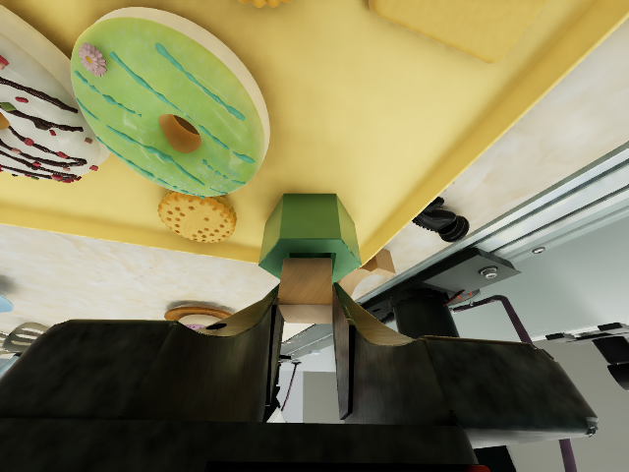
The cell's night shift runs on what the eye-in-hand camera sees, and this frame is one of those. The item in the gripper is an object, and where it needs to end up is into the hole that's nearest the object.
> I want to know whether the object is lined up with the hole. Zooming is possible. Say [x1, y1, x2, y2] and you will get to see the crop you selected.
[260, 240, 360, 340]
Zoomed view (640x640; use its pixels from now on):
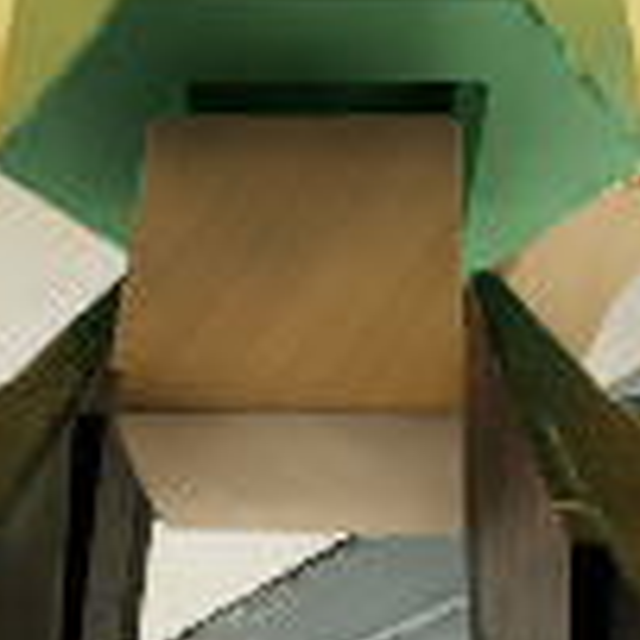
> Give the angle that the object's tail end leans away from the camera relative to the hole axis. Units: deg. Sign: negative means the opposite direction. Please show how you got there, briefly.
If it were straight, the object would be seen about 62° from end-on
It's seen about 58° from end-on
Its tail end leans 62 - 58 = 4° toward the camera, so its leading end points away from the camera
Answer: -4
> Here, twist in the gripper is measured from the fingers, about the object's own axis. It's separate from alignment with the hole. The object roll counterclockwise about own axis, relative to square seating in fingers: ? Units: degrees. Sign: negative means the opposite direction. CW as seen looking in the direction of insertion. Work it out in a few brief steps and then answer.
Across its leading end, its midline runs from (173, 194) to (460, 194)
Square in the fingers, that would run from (171, 188) to (459, 201)
So it's rolled about 5° counterclockwise
Answer: 5
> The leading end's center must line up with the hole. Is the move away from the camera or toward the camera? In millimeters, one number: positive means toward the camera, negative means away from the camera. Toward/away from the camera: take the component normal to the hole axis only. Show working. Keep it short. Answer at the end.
Leading end at (315, 194), hole at (321, 166)
Gap along the axis ≈ 3.0 mm
Pushed straight in, it lands at (315, 168)
Its miss has a component of 2.4 px away from the camera
Scale that way ≈ 4.75 px/mm
Offset = 2.4 / 4.75 = 0.5 mm
Answer: 0.5
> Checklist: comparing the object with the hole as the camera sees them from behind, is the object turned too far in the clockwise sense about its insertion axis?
No
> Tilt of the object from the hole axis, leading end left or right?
Right
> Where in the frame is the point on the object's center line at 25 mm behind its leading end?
(300, 429)
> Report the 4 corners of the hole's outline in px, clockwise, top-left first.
(151, 83), (491, 81), (463, 235), (179, 237)
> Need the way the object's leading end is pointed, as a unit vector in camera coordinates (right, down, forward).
[0.04, -0.75, 0.65]
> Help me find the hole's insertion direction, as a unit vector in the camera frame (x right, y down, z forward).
[-0.02, -0.79, 0.61]
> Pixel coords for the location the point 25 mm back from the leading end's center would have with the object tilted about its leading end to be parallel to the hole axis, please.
(316, 435)
